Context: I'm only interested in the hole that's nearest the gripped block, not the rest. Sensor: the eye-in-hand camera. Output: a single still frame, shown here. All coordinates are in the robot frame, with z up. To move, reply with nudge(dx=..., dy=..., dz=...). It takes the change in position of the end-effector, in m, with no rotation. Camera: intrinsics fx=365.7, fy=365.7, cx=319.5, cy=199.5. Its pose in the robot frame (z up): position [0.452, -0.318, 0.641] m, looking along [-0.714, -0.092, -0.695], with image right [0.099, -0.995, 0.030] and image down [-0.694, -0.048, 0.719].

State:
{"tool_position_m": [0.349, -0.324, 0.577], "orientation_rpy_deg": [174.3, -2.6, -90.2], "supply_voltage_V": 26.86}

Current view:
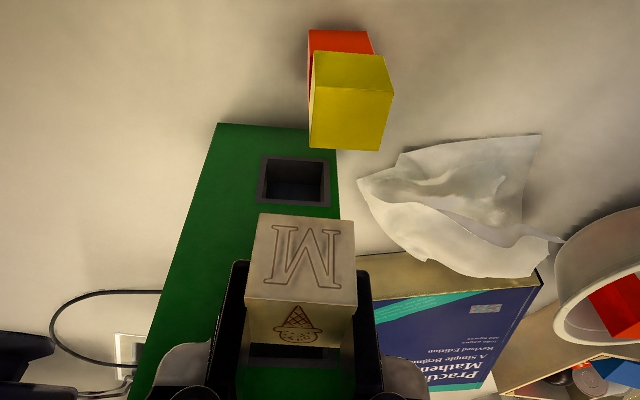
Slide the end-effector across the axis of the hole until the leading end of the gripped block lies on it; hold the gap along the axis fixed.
nudge(dx=0.000, dy=0.004, dz=-0.002)
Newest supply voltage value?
26.86 V
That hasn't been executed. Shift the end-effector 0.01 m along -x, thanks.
nudge(dx=-0.010, dy=0.000, dz=0.000)
